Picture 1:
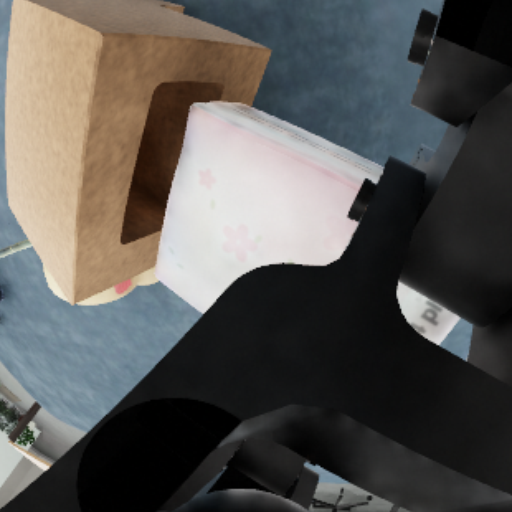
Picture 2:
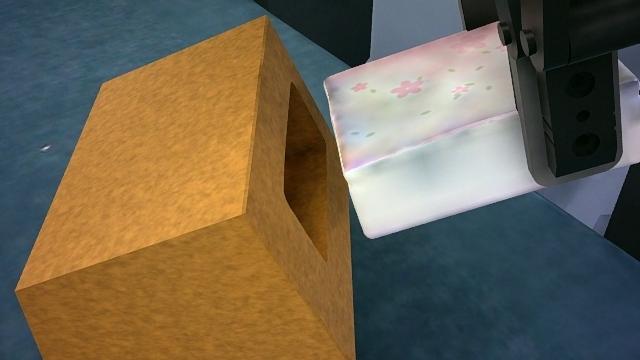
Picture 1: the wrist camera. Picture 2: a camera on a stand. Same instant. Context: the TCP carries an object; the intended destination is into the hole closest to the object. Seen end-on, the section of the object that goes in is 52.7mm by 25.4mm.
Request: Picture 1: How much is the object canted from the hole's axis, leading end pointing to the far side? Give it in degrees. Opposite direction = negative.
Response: -1
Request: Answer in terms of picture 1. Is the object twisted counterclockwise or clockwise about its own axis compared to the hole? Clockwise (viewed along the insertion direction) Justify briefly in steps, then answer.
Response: Across its leading end, its midline runs from (173, 259) to (215, 99)
Matched to the hole, that would run from (176, 257) to (211, 99)
So it's rolled about 4° clockwise
Answer: clockwise
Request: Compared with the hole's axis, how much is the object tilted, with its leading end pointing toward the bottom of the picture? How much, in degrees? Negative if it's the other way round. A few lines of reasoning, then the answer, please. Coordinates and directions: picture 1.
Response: Leading end at (191, 188)
50 mm back along its center line: (353, 283)
If it were straight, that would be at (335, 309)
The difference has a component of 32.3 px toward the top of the picture
At about 4.26 px/mm, that's 32.3 / 4.26 = 7.6 mm
Its rear end leans asin(7.6 / 50) = 9° that way, so its leading end points toward the bottom of the picture
Answer: 9
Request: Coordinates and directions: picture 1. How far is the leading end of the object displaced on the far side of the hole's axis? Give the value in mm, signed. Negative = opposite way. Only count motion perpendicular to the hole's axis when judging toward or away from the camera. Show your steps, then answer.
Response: Picture 1: leading end at (191, 188), hole at (168, 167)
Picture 2: leading end at (340, 153), hole at (307, 164)
Let g be the gap along the axis, d the offset away from picture 1's camera, and s the offset downward in picture 1
s ≈ 0.3 mm
In picture 1 it looks 8.6 mm out along the axis: 0.82 g + 0.57 d = 8.6
In picture 2 it looks -0.1 mm across the axis (down is positive): 1.0 d - 0.03 s = -0.1
Solving: g = 10.6 mm, d = -0.1 mm
Answer: -0.1
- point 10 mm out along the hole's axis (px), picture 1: (191, 186)
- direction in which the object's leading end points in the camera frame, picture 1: [-0.76, -0.46, 0.45]
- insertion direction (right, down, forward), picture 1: [-0.66, -0.58, 0.48]
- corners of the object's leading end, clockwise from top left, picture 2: (320, 76), (343, 138), (363, 242), (337, 173)
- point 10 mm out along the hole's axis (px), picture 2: (339, 153)
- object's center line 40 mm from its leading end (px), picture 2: (478, 109)
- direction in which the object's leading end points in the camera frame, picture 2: [-0.95, 0.30, 0.12]
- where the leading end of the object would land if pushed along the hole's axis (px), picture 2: (307, 164)
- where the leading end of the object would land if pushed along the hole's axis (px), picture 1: (168, 168)
